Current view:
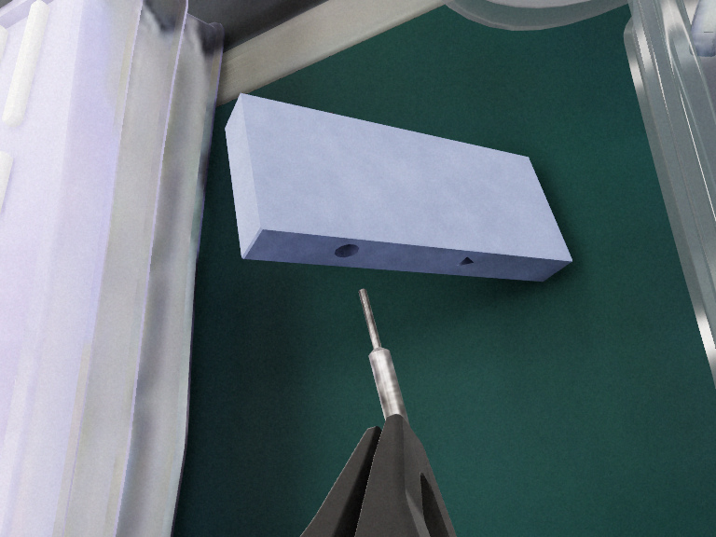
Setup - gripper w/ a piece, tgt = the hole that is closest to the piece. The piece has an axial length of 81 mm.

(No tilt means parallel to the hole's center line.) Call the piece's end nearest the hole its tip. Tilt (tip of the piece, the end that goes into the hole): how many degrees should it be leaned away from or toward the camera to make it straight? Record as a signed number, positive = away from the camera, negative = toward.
5.2°

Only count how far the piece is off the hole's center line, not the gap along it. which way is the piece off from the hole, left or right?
right

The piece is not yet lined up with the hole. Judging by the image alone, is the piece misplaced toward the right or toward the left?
Toward the right

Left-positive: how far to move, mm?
1.8 mm

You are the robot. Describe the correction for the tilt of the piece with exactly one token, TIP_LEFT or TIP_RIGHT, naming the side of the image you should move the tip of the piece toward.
TIP_RIGHT

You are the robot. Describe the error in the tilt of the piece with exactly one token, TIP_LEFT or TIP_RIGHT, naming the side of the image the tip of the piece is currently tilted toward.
TIP_LEFT

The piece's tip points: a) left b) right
a

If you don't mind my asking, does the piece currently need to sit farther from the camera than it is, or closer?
farther

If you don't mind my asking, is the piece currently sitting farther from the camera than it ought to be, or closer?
closer
